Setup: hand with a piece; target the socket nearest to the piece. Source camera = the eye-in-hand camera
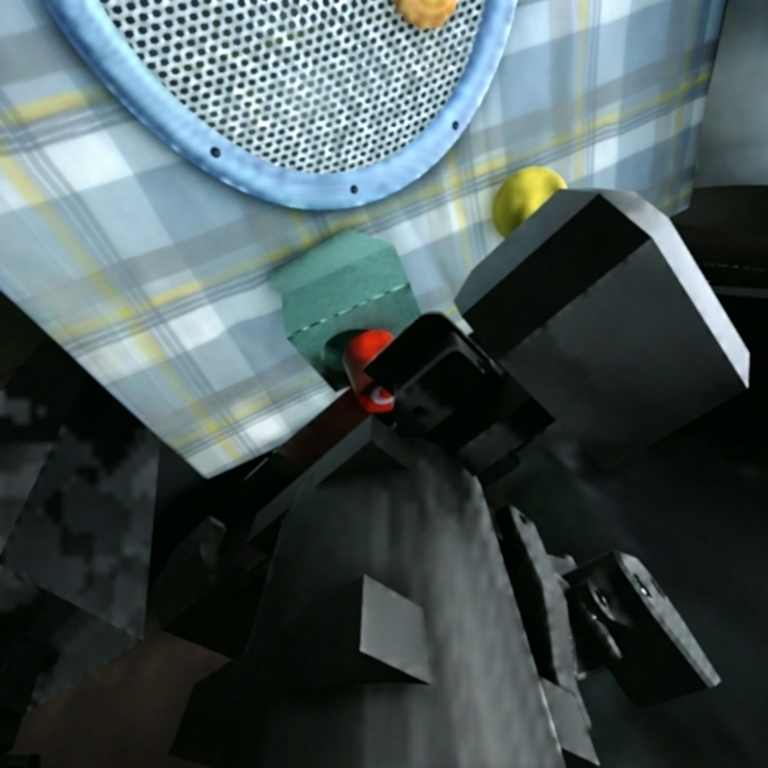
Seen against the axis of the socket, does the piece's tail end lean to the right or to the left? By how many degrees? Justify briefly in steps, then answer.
Leading end at (369, 352)
10 mm back along its center line: (376, 365)
If it were straight, that would be at (373, 366)
The difference has a component of 2.6 px to the right
At about 1.99 px/mm, that's 2.6 / 1.99 = 1.3 mm
Its tail end leans asin(1.3 / 10) = 7° that way, so its leading end points to the left
So: 7° right

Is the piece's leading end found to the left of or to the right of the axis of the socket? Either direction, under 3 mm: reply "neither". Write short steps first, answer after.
Leading end at (369, 352), socket at (353, 351)
Gap along the axis ≈ 2.2 mm
Pushed straight in, it lands at (368, 349)
Its miss has a component of 16.1 px to the right
Scale that way ≈ 1.92 px/mm
Offset = 16.1 / 1.92 = 8.4 mm
So: right

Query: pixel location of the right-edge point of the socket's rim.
(383, 344)

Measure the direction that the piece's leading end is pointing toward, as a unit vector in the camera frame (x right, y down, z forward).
[-0.34, -0.72, 0.60]

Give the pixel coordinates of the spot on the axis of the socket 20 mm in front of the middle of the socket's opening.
(360, 381)
